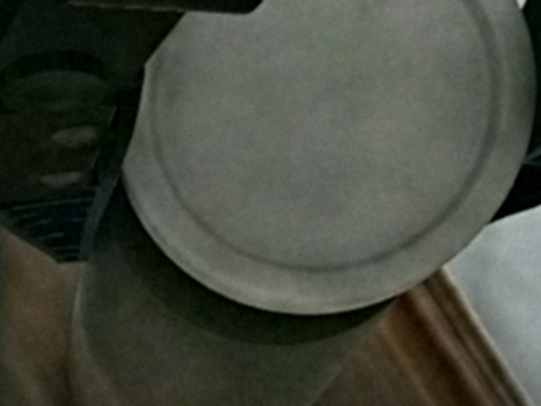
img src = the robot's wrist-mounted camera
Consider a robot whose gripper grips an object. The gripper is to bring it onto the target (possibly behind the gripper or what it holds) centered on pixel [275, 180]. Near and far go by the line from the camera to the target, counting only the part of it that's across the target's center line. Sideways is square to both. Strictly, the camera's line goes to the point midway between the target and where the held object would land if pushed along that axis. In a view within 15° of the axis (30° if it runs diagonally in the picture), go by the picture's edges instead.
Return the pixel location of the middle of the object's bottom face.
(313, 113)

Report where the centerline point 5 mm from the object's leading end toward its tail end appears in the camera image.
(325, 96)

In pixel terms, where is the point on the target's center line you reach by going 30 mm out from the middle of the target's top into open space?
(336, 62)

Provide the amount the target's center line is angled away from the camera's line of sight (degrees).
22°

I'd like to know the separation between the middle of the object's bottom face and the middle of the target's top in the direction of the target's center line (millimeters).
13 mm

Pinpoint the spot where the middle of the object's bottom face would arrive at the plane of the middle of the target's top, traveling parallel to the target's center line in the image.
(288, 161)

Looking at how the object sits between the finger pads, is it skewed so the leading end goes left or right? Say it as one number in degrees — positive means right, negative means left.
0

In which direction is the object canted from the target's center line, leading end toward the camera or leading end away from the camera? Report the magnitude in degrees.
Away, 3°

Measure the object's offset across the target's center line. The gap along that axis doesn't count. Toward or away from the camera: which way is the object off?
Away from the camera

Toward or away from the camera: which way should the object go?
Toward the camera
